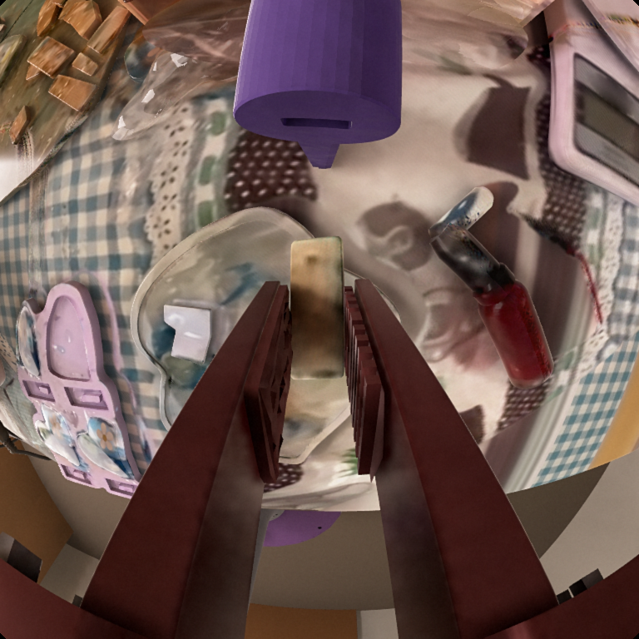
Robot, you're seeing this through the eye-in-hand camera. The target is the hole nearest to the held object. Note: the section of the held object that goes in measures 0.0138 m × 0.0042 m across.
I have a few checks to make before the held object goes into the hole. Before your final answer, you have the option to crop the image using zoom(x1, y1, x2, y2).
zoom(160, 40, 510, 390)
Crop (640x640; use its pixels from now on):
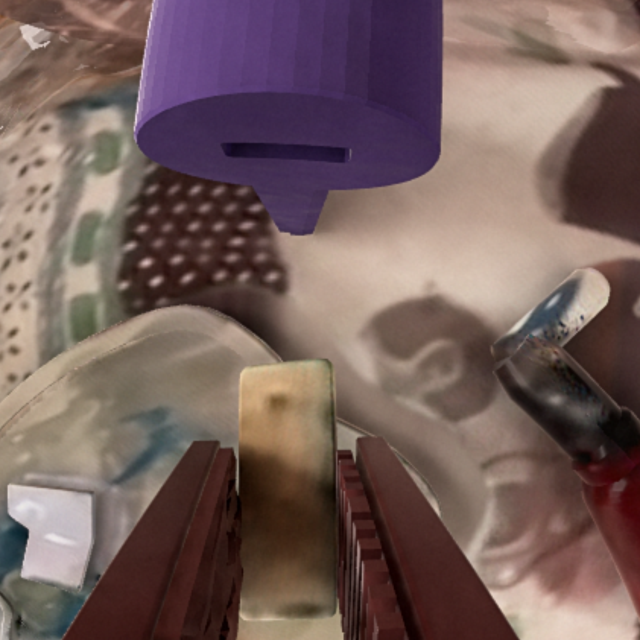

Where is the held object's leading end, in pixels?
(288, 359)

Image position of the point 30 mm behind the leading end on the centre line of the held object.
(292, 568)

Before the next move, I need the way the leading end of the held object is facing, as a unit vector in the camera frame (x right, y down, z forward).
[-0.02, -0.98, -0.18]

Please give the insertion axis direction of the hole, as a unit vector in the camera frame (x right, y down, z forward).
[0.07, -0.95, -0.30]

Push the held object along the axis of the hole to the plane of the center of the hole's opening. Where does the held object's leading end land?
(301, 173)

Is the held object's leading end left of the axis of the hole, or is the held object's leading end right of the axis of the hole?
right

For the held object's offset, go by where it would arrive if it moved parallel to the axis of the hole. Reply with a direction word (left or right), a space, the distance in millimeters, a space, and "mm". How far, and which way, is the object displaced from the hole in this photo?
right 2.2 mm

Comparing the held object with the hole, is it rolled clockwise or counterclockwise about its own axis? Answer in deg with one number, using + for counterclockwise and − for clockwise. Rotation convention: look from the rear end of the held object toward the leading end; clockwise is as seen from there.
8

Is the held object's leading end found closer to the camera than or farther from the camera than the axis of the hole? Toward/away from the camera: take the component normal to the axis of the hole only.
farther

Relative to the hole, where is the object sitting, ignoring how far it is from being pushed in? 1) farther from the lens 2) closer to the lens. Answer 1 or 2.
1

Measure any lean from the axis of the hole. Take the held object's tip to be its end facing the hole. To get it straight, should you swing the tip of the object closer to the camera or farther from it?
closer

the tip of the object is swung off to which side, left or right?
left

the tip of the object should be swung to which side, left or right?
right

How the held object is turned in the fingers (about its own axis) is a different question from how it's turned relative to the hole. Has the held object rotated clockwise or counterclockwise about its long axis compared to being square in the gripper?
counterclockwise
